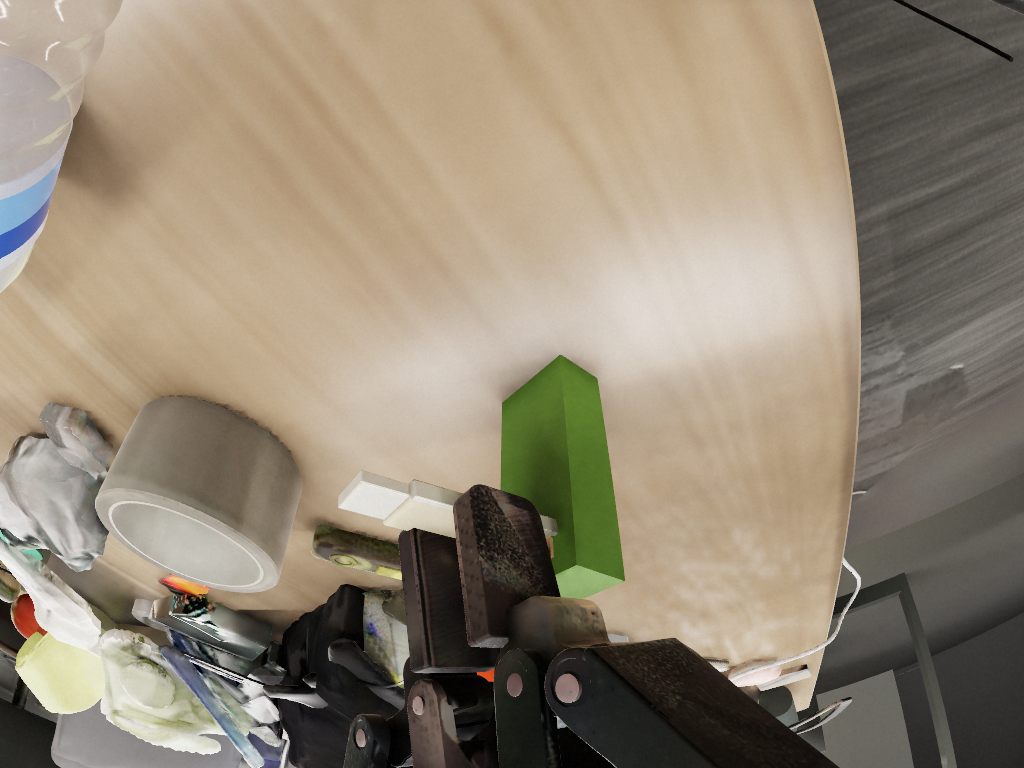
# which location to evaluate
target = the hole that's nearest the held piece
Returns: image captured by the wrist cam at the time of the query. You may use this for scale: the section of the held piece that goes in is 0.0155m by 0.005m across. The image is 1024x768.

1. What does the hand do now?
Swing the held piece's rear end 7° up in the image and 5° farther from the camera, pivoting on its leading end. Roll it 6° clockwise, as seen from its rear end. Shift the held piece 5.9 mm down in the image and 0.9 mm farther from the camera. Then slide it straight in.

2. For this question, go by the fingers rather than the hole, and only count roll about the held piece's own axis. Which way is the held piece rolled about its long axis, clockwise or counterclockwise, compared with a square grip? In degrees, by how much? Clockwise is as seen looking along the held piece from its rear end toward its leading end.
1° counterclockwise
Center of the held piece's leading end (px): (538, 538)
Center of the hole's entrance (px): (529, 557)
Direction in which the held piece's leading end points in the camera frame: [0.76, 0.34, 0.56]
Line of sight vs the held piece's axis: 48°

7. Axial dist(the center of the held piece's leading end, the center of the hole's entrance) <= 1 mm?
Yes
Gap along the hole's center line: 0.3 mm
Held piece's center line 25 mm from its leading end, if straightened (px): (462, 507)
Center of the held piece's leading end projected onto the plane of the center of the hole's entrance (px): (539, 538)
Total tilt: 8°
